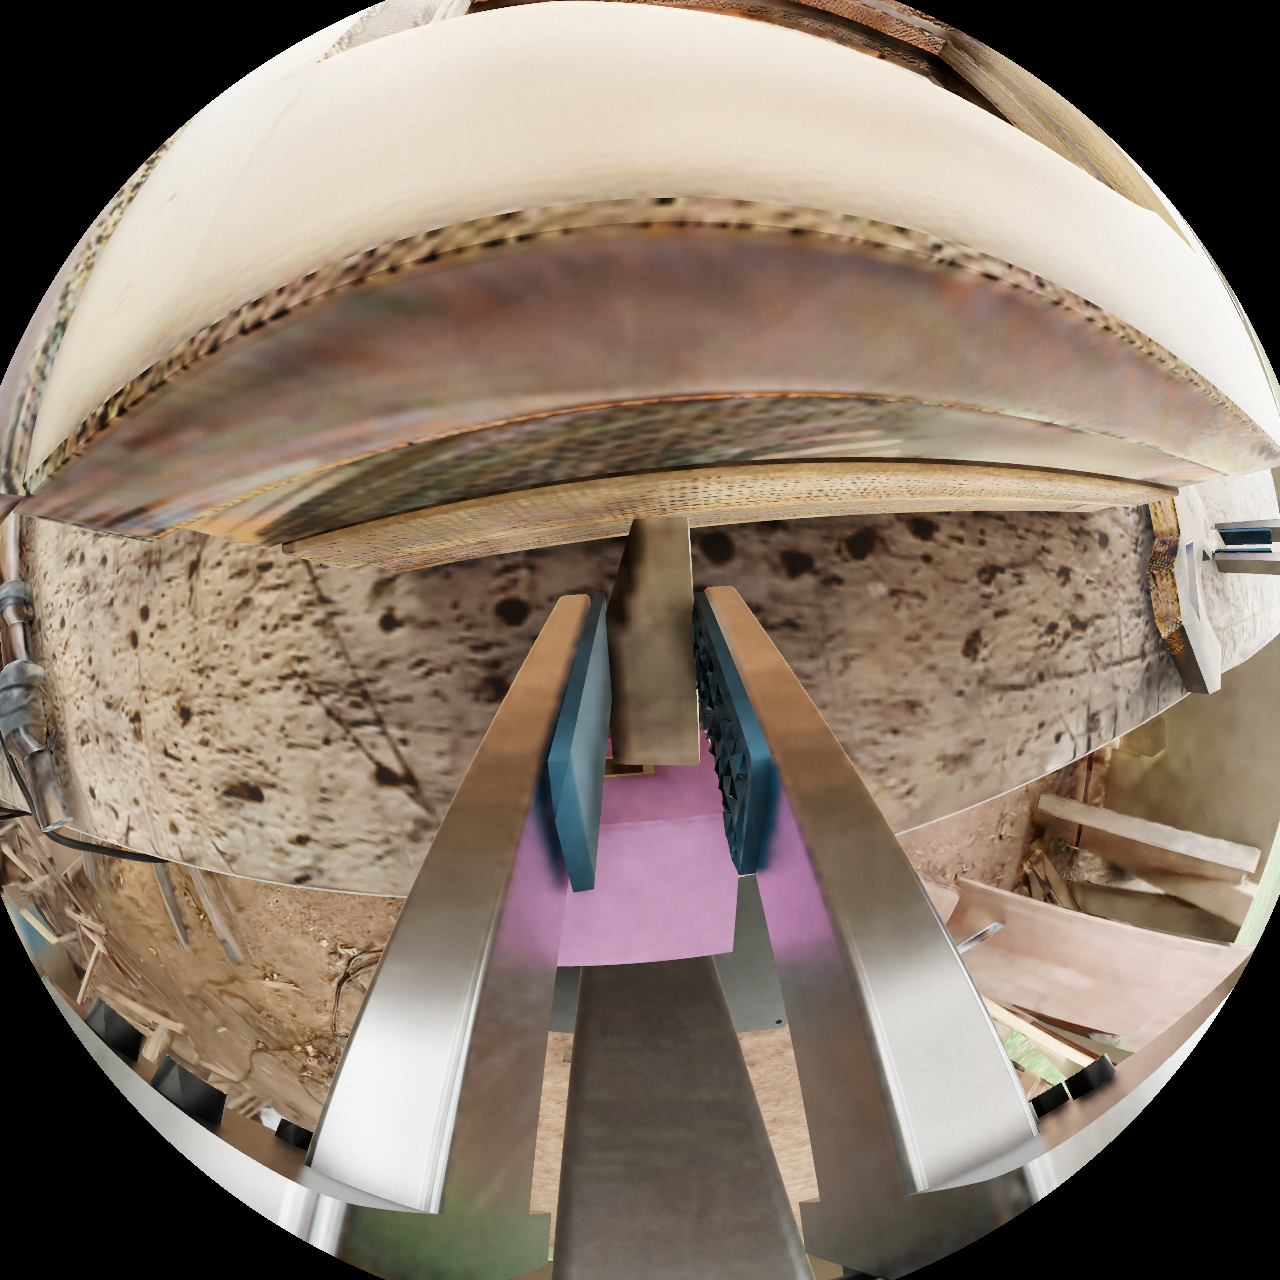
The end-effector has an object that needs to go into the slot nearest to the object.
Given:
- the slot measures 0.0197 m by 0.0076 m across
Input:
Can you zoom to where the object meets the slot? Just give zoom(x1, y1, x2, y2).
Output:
zoom(430, 530, 890, 990)
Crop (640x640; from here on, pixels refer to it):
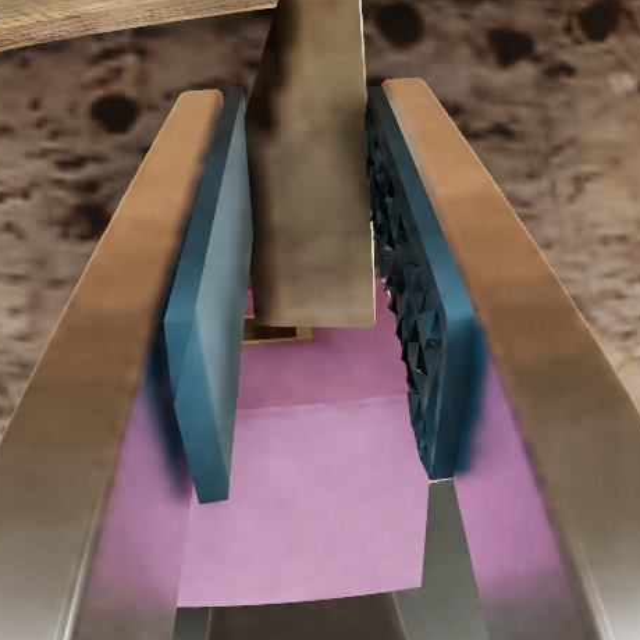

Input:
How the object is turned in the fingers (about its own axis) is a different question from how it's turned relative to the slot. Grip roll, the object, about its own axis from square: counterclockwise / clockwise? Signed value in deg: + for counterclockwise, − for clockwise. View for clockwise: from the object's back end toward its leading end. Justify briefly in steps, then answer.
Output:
Across its leading end, its midline runs from (258, 317) to (375, 318)
Square in the fingers, that would run from (257, 321) to (374, 314)
So it's rolled about 8° clockwise
Answer: -8

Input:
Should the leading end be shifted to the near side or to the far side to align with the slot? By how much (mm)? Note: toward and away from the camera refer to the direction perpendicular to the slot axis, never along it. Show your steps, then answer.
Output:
Leading end at (316, 318), slot at (236, 330)
Gap along the axis ≈ 5.1 mm
Pushed straight in, it lands at (317, 346)
Its miss has a component of 23.4 px to the near side
Scale that way ≈ 3.13 px/mm
Offset = 23.4 / 3.13 = 7.5 mm
Answer: 7.5 mm to the far side

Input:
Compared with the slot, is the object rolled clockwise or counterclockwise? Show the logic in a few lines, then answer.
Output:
Across its leading end, its midline runs from (258, 317) to (375, 318)
Matched to the slot, that would run from (257, 322) to (374, 312)
So it's rolled about 11° clockwise
Answer: clockwise
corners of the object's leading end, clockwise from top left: (262, 308), (375, 309), (374, 327), (255, 326)
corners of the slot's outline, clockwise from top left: (180, 322), (294, 314), (297, 336), (175, 345)
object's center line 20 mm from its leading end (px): (309, 193)
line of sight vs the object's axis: 62°
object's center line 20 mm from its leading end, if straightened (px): (308, 194)
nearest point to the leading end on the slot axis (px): (233, 303)
